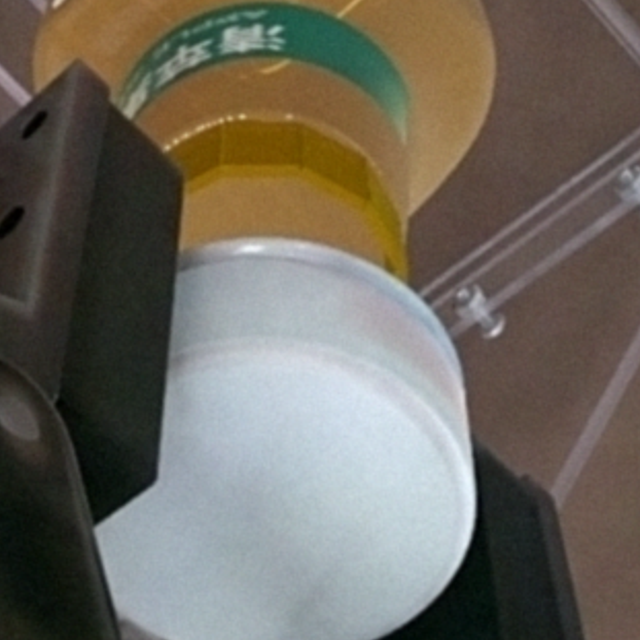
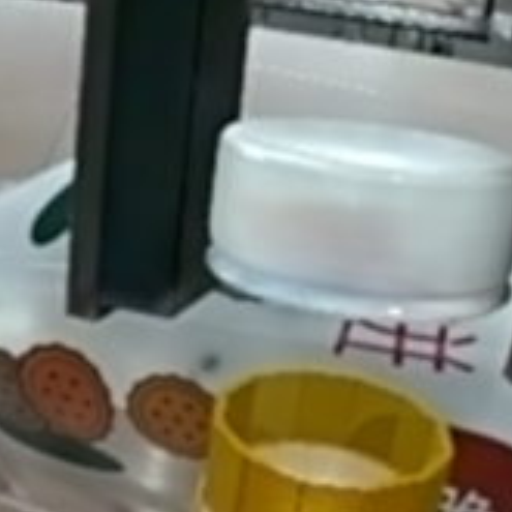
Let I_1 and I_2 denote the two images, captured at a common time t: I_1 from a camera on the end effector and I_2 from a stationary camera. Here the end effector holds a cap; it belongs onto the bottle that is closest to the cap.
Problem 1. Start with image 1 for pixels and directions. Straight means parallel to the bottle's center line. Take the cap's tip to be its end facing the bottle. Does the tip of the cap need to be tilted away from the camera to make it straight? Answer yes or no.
yes
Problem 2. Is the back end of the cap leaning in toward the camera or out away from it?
away
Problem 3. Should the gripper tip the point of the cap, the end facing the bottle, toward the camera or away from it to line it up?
Away from it
